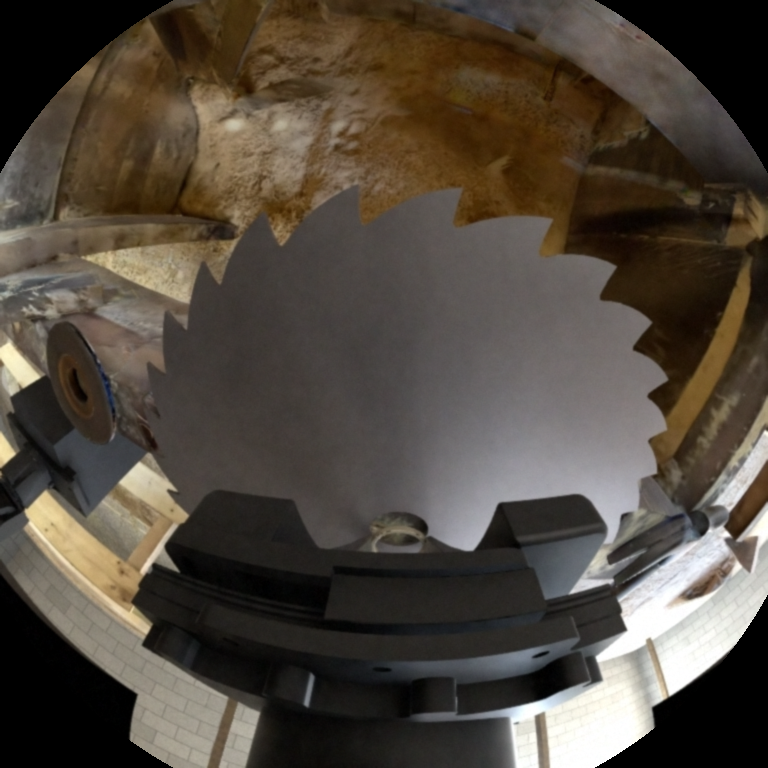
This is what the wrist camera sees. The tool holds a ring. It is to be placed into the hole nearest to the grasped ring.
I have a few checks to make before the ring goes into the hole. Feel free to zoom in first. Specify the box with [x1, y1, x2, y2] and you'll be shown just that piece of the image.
[350, 490, 460, 600]
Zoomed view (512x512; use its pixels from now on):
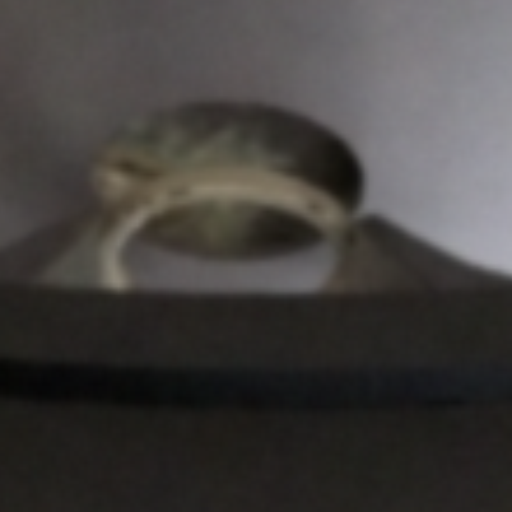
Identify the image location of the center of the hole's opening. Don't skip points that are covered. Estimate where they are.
(228, 187)
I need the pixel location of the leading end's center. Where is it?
(227, 251)
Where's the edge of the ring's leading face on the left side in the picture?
(95, 245)
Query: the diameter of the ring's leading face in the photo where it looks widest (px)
264 px
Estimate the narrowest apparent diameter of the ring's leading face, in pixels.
160 px
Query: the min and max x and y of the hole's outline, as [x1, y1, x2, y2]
[92, 101, 365, 261]
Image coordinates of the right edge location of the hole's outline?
(365, 191)
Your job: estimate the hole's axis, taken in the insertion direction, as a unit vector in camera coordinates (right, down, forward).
[0.08, -0.42, 0.90]
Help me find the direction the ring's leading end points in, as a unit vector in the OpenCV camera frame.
[0.06, -0.35, 0.94]
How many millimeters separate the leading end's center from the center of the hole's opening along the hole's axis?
2.5 mm
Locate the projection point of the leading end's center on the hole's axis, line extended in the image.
(227, 204)
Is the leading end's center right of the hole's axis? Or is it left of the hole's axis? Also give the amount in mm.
right, 0.3 mm
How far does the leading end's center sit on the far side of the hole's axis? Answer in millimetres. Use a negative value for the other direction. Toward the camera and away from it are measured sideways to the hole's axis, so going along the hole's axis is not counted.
+9.3
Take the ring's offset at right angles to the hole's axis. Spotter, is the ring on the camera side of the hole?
No
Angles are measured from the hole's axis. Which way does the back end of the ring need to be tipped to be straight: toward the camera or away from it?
The back end needs to be tipped away from the camera.
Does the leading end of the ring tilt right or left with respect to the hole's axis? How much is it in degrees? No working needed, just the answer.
left, 1°
